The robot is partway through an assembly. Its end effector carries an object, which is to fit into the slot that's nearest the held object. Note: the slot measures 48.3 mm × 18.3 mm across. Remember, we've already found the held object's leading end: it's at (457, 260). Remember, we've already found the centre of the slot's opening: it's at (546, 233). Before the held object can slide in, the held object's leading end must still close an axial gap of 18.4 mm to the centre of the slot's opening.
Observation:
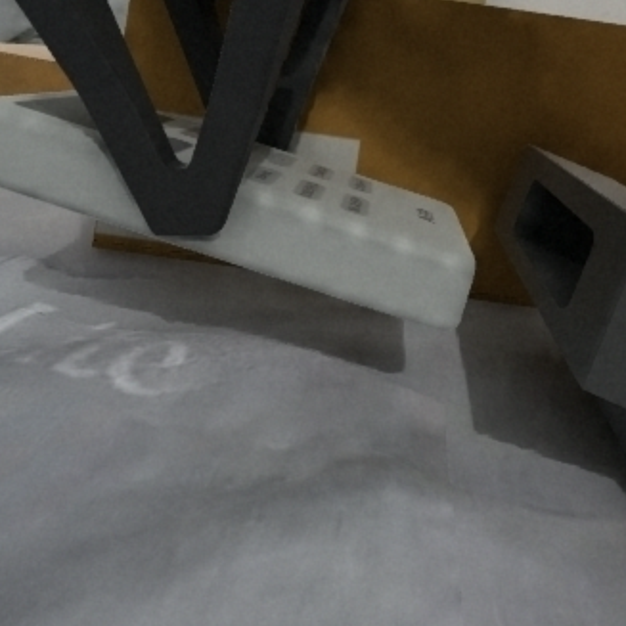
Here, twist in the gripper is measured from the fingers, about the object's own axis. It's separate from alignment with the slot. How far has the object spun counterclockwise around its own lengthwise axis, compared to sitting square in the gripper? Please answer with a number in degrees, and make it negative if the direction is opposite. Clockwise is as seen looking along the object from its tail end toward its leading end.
2
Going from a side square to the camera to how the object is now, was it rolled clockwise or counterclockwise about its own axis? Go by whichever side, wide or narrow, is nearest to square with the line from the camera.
clockwise
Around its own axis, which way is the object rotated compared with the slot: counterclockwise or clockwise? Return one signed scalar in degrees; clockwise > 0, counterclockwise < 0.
-1
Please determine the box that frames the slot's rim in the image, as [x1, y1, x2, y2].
[511, 177, 597, 315]
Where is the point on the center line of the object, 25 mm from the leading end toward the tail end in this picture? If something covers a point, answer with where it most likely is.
(366, 230)
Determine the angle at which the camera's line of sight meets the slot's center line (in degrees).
68
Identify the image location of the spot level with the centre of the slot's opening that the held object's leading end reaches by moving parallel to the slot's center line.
(523, 288)
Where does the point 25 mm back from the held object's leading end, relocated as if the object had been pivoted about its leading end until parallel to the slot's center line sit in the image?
(369, 222)
